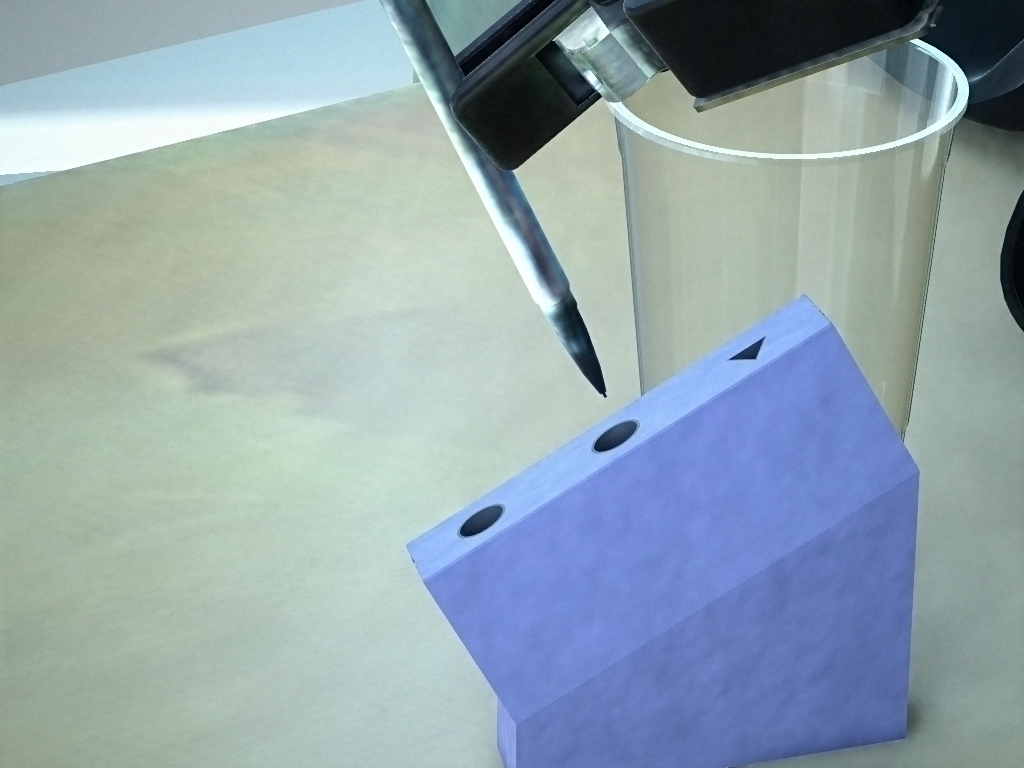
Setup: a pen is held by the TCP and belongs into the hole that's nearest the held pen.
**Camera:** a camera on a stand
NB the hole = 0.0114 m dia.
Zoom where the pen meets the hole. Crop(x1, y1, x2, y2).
crop(480, 310, 730, 560)
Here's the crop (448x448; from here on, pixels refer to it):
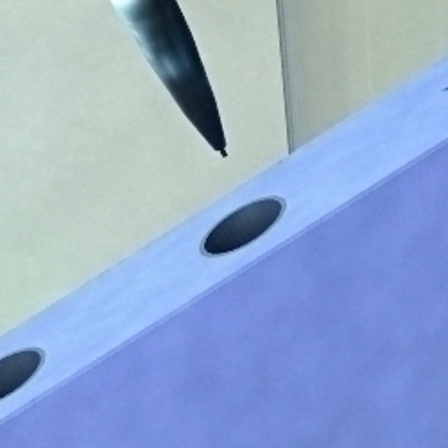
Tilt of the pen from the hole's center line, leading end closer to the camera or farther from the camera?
Farther
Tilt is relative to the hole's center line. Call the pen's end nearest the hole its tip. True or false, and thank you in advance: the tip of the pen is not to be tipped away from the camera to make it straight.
True
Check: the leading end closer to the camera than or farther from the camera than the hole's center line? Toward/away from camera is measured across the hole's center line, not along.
Closer
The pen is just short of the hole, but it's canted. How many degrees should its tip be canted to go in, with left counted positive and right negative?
-4°
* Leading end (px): (224, 155)
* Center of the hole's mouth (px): (242, 226)
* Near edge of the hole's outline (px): (251, 241)
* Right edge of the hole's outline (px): (281, 202)
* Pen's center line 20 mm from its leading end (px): (162, 32)
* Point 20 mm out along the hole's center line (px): (163, 99)
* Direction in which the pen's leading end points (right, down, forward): [0.40, 0.76, 0.52]
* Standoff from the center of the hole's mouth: 11 mm
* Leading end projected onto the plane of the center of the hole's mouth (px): (266, 222)
